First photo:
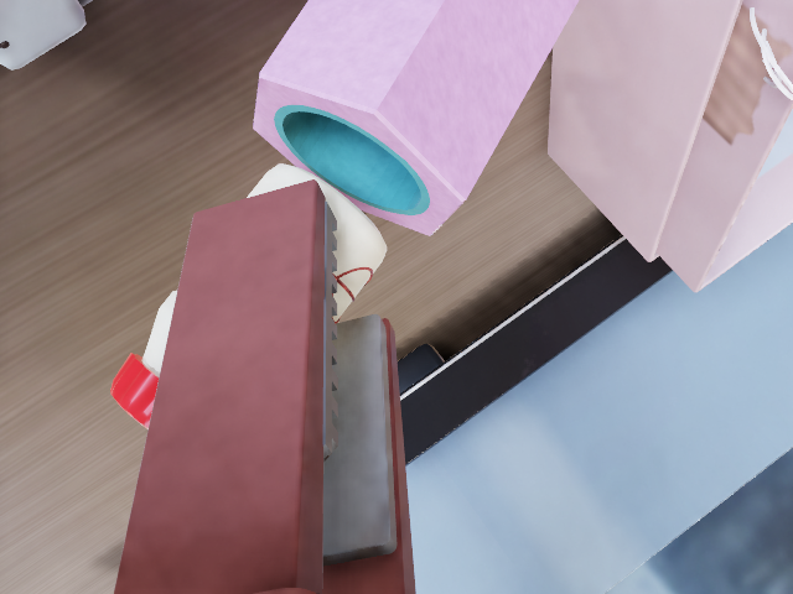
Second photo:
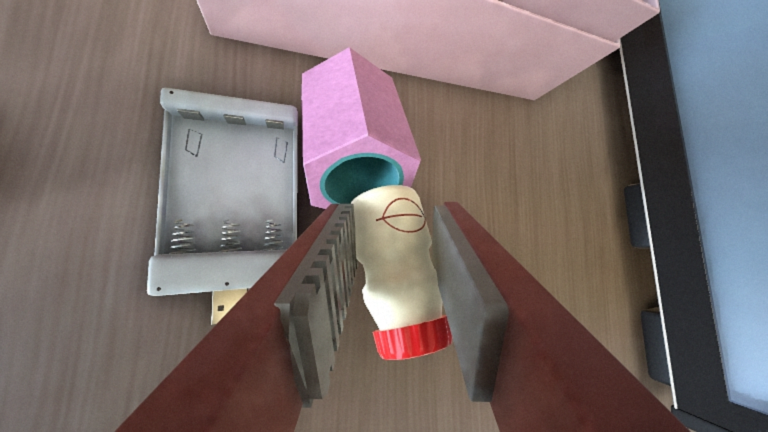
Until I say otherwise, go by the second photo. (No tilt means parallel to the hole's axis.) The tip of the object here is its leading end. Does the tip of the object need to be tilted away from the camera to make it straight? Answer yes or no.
yes
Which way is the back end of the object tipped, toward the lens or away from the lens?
Away from the lens
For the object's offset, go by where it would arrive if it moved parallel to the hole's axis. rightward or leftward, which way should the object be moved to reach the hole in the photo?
leftward
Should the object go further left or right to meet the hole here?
left
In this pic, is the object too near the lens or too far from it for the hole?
Too far
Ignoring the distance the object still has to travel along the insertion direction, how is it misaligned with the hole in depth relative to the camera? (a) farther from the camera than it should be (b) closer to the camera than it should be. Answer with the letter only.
a
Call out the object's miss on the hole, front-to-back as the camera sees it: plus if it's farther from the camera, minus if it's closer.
+3.6 mm
